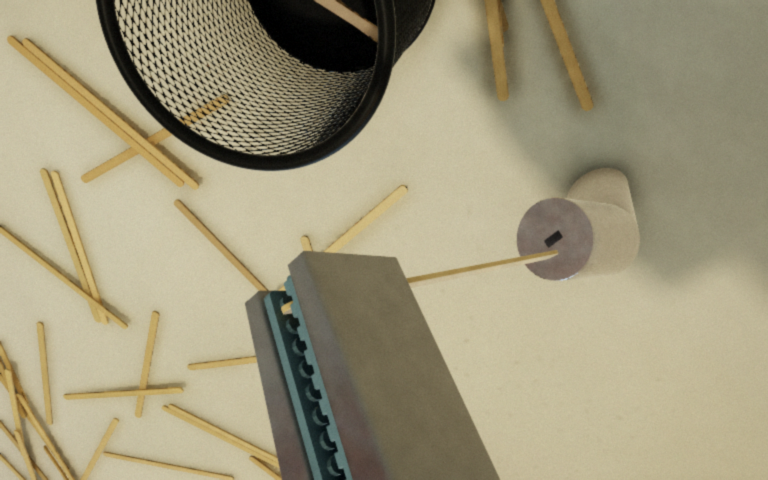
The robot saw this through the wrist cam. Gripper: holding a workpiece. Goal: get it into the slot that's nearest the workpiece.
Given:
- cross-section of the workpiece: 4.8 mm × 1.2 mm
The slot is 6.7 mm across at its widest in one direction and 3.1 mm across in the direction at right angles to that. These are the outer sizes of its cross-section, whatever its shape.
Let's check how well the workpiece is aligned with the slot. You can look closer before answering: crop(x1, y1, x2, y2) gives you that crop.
crop(480, 170, 640, 330)
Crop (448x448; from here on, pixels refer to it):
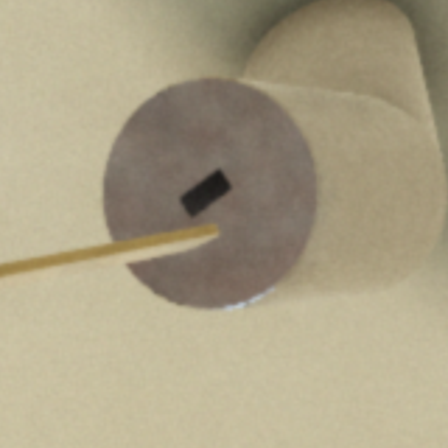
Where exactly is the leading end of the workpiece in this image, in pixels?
(206, 236)
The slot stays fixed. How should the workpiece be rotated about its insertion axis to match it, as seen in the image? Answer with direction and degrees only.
counterclockwise 8 degrees
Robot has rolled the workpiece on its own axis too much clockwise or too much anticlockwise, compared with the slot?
clockwise
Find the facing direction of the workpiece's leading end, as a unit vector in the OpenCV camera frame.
[0.63, -0.07, 0.77]
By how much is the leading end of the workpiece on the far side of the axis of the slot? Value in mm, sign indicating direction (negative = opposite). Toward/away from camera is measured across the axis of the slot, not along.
-11.3
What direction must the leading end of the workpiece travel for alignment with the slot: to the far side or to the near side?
far side
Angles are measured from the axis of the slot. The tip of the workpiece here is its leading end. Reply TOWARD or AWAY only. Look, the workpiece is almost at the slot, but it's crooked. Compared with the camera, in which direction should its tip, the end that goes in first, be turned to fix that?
TOWARD
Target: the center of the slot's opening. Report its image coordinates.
(205, 193)
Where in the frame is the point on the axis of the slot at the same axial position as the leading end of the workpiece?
(114, 191)
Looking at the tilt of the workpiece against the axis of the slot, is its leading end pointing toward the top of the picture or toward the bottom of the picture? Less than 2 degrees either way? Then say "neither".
up
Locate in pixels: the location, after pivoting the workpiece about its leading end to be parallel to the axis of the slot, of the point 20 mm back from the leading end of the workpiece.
(117, 238)
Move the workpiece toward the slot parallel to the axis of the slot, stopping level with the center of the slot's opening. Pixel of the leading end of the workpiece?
(292, 234)
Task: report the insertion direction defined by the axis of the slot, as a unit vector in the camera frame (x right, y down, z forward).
[0.66, 0.01, 0.75]
